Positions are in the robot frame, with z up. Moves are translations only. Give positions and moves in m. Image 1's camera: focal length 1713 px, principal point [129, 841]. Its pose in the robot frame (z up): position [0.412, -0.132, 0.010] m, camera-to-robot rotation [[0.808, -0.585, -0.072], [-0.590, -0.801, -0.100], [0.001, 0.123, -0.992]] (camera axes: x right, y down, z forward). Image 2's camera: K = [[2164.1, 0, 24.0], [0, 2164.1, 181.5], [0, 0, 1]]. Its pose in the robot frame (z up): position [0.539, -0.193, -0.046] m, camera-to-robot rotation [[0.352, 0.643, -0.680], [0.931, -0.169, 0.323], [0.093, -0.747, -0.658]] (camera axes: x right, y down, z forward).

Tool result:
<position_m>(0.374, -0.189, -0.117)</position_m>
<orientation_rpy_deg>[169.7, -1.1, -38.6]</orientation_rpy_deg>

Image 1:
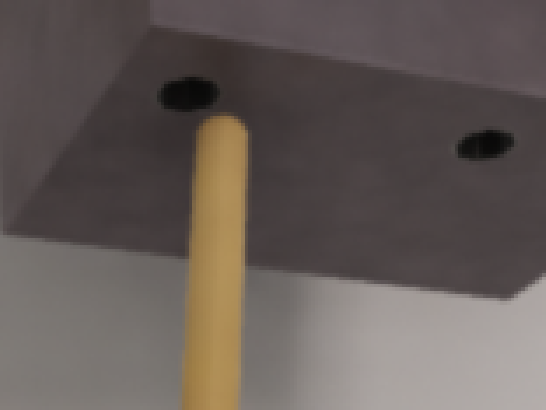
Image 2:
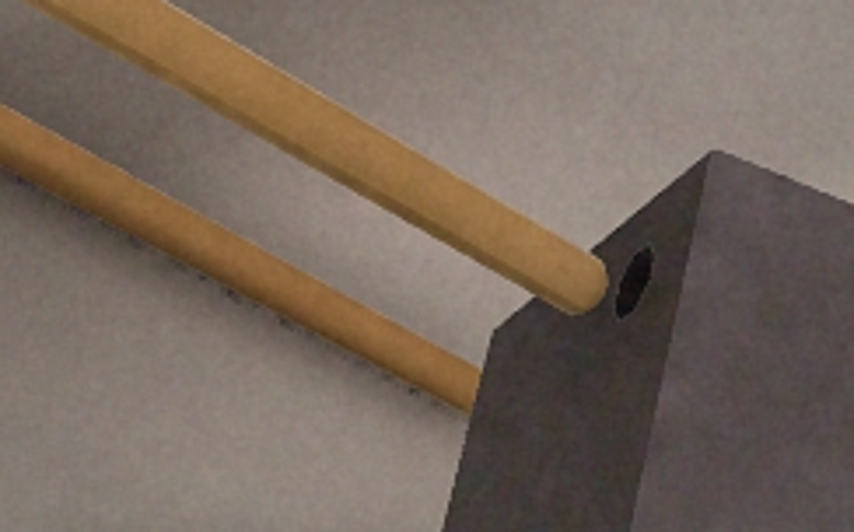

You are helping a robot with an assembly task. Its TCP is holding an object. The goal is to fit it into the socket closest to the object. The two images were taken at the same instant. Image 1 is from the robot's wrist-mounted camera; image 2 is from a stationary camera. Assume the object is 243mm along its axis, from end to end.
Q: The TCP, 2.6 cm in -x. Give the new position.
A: (0.348, -0.189, -0.117)
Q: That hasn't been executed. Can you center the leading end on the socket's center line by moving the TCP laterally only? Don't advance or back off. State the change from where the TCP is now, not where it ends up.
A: (-0.003, 0.002, 0.000)
